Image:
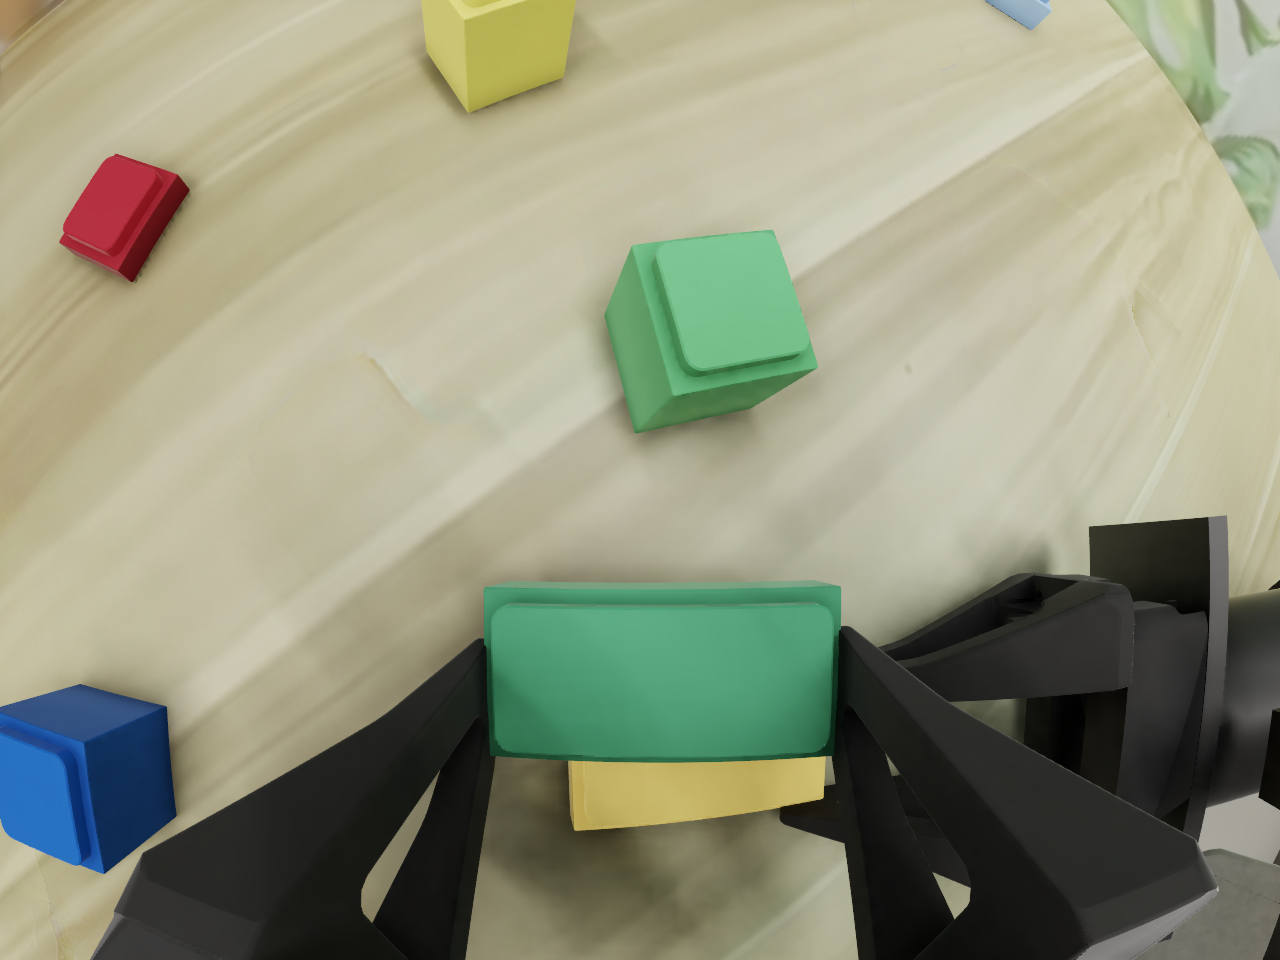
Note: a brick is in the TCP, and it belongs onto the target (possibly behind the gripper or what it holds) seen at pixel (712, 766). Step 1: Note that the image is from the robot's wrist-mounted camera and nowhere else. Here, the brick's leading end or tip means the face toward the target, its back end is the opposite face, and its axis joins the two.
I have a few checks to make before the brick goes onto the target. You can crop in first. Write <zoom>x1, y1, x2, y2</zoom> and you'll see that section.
<zoom>390, 270, 1050, 930</zoom>
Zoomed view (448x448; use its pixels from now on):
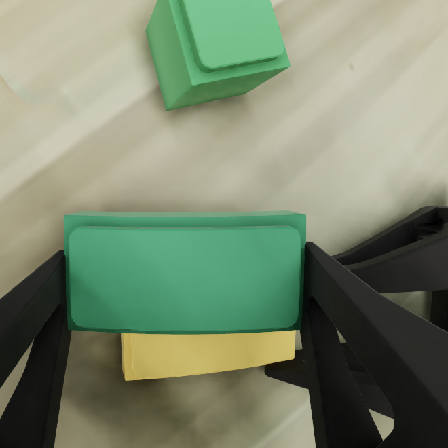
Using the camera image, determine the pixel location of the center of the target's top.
(219, 336)
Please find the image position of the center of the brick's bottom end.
(184, 264)
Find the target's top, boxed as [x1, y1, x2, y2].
[130, 290, 297, 380]
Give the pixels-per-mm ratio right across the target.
2.8
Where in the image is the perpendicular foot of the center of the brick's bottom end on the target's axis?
(227, 345)
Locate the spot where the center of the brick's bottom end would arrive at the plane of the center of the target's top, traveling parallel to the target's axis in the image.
(178, 259)
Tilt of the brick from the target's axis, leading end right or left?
right
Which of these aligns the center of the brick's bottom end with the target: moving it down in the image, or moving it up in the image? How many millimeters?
27.8 mm down
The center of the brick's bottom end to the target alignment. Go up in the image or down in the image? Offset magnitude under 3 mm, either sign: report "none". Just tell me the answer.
down
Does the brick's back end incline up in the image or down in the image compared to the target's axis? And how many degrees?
0.7 degrees down
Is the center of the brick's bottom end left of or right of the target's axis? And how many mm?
14.0 mm left
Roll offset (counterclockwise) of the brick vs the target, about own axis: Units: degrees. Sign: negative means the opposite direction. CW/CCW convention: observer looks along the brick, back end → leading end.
-0.5
